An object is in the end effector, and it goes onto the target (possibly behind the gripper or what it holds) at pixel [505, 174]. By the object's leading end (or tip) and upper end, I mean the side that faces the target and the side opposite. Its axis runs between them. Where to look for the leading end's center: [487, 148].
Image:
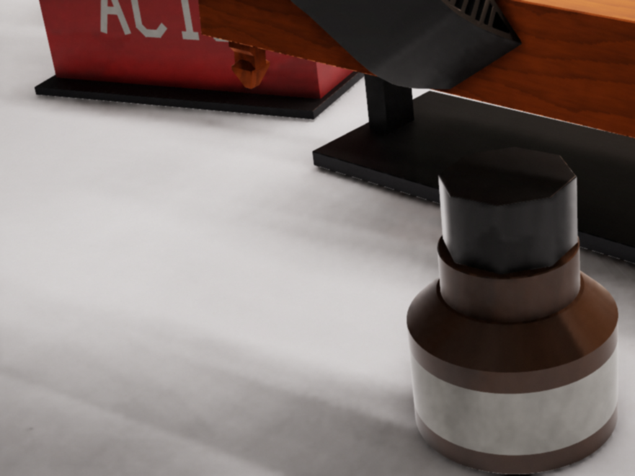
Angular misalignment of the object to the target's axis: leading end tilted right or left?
left

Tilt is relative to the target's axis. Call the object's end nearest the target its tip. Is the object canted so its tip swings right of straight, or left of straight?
Left

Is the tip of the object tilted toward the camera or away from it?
away

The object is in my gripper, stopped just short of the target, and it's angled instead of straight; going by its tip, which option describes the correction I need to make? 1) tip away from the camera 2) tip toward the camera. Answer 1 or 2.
2

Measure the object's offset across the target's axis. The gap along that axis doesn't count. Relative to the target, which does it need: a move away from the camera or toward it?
toward
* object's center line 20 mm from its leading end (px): [489, 68]
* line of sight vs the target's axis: 64.5 degrees
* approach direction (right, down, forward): [0.11, 0.88, 0.46]
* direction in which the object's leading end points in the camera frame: [0.04, 0.87, 0.50]
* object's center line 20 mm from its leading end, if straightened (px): [483, 67]
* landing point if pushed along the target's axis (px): [488, 171]
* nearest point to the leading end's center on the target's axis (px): [504, 150]
